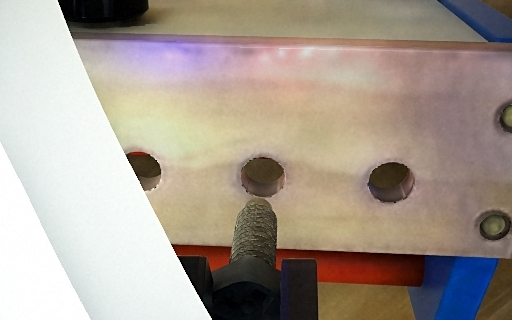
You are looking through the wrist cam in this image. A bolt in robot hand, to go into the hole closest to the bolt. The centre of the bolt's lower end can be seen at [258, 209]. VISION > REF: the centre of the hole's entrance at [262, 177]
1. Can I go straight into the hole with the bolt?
Not yet. Swing the bolt's rear end 2° away from the viewer, pivoting on its leading end. Then slide it straight in.
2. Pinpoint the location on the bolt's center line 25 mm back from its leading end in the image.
[253, 254]
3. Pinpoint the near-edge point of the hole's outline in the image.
[265, 157]
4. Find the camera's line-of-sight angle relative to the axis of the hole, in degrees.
26
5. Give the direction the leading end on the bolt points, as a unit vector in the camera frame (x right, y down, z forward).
[0.05, -0.37, 0.93]
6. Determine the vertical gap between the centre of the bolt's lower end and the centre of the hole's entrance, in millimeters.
22.1
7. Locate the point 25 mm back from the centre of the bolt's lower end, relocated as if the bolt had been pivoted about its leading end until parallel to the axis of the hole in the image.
[252, 258]
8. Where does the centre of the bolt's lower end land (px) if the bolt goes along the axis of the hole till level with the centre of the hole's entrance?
[262, 176]
